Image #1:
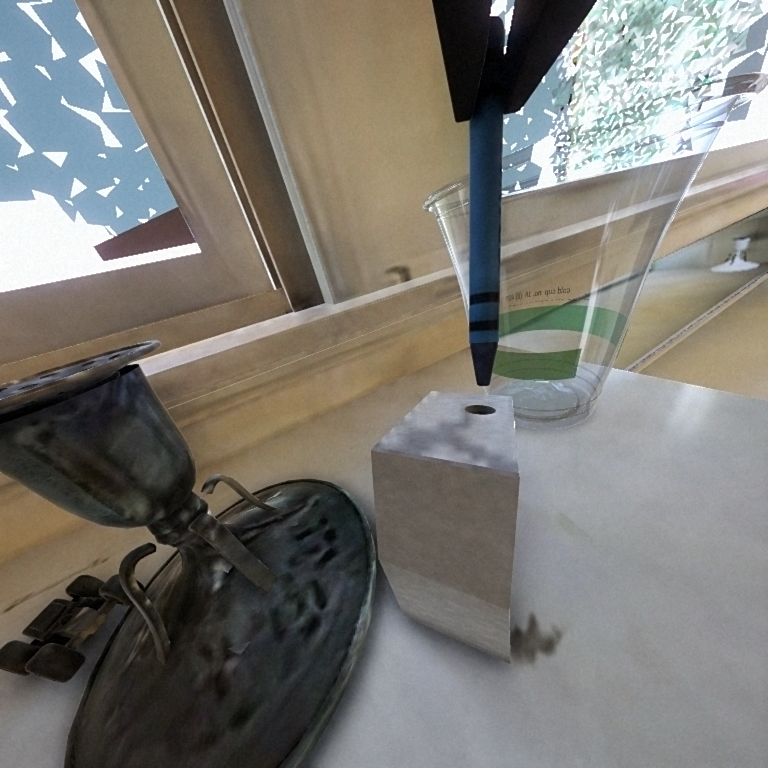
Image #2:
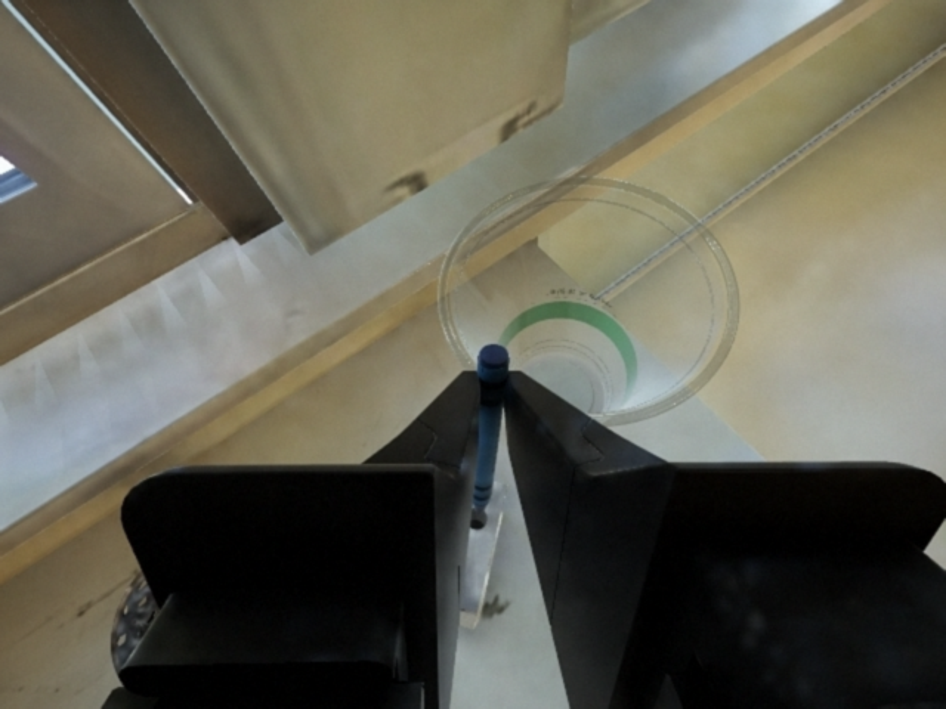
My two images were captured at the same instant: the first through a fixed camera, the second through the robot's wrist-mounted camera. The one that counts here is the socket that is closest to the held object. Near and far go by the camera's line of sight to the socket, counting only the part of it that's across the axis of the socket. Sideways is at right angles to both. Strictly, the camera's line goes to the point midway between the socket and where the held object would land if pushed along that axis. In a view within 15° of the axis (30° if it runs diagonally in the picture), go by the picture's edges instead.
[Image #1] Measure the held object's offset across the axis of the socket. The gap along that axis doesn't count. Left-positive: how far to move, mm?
0.7 mm
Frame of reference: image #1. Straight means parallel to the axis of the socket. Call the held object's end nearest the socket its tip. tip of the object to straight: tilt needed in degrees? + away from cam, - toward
+4°
